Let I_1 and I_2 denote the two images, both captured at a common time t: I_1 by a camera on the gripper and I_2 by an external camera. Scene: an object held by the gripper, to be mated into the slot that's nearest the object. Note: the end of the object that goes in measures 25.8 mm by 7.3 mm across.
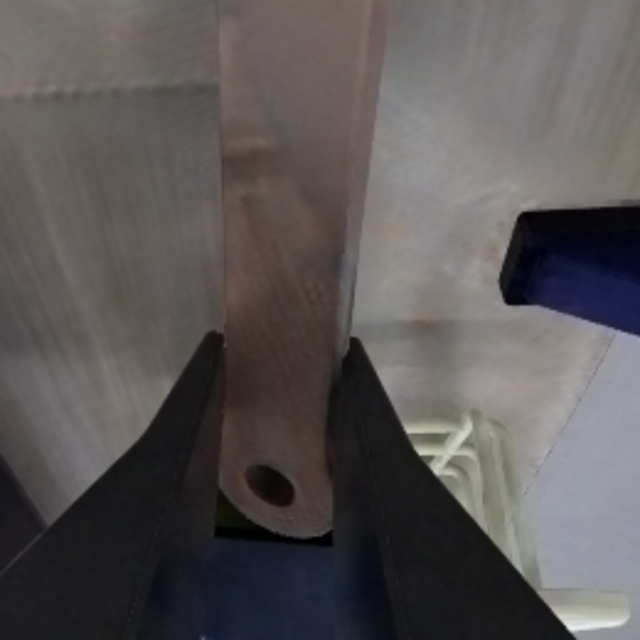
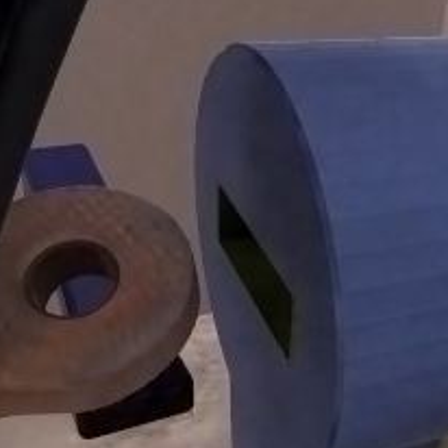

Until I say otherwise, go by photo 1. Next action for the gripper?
Tilt the object's tail end 12° toward the viewer, pivoting on its leading end. Twist it 23° anticlockwise, as seen from its tail end. Move the object 2.8 mm away from the viewer. Then guide it straight in.
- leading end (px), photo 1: (277,517)
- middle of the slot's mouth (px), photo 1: (277,520)
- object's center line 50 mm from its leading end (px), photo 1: (288,303)
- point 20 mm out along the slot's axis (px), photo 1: (280,472)
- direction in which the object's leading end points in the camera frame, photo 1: [0.02, 0.78, 0.63]
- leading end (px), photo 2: (191,255)
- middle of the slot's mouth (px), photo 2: (251,265)
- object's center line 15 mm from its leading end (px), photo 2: (62,299)
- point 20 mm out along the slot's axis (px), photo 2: (80,293)
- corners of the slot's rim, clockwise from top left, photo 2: (218,182), (293,296), (288,362), (218,240)
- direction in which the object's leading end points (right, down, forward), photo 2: [0.88, -0.33, 0.33]
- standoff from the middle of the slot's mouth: 7.4 mm
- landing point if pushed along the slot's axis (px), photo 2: (251,246)
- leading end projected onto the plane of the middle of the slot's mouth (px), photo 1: (276,533)

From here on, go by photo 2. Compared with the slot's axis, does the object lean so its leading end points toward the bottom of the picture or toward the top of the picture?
up

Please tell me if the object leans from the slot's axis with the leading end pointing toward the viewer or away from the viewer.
toward

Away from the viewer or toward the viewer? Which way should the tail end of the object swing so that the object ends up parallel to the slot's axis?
toward
